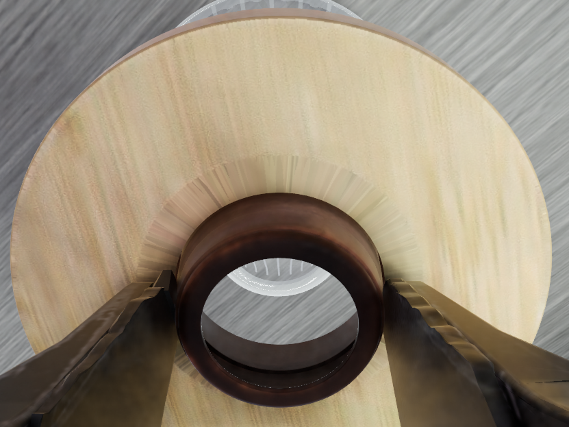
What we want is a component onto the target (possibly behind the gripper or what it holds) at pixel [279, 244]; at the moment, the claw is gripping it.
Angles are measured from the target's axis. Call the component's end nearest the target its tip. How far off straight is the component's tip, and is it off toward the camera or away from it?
5°, away from the camera
